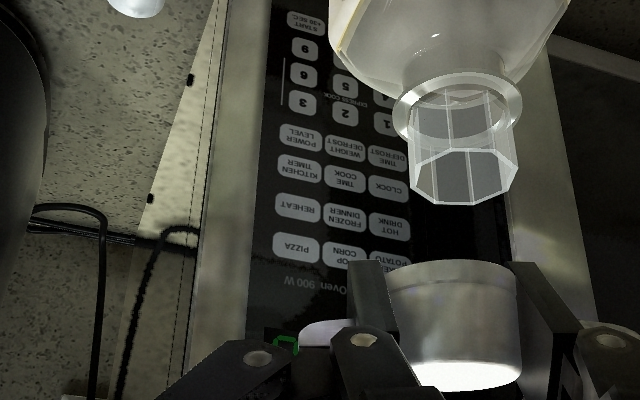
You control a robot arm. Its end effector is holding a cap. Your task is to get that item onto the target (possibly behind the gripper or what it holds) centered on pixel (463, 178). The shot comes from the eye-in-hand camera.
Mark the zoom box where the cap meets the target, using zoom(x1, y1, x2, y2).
zoom(260, 20, 640, 400)
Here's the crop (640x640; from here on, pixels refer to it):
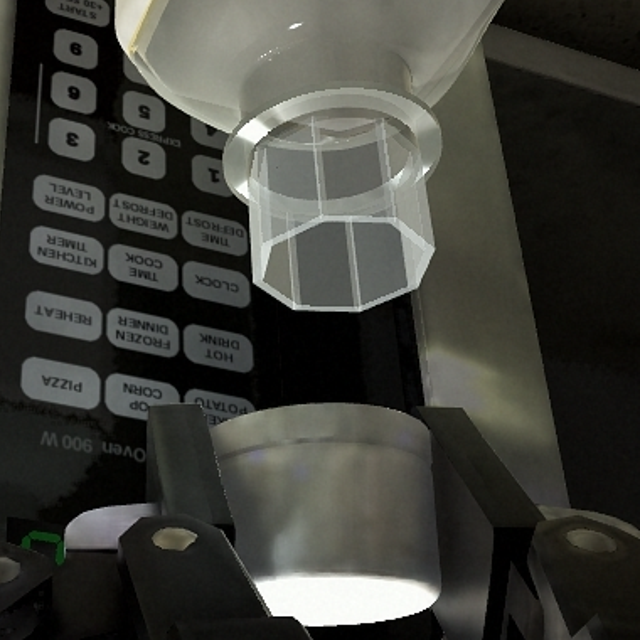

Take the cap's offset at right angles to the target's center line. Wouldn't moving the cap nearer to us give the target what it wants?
Yes

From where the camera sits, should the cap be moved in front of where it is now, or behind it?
in front
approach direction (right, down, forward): [0.02, -0.85, 0.52]
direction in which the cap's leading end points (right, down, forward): [0.00, -0.90, 0.44]

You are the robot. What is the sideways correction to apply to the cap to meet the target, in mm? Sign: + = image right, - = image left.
+6.4 mm
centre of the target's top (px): (341, 267)
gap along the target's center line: 26.9 mm
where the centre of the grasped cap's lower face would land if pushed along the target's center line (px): (298, 277)

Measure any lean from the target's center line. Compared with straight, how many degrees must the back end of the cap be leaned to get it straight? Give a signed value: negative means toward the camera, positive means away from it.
-5.4°

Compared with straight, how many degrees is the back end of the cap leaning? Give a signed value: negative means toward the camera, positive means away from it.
+5.4°
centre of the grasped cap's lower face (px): (310, 444)
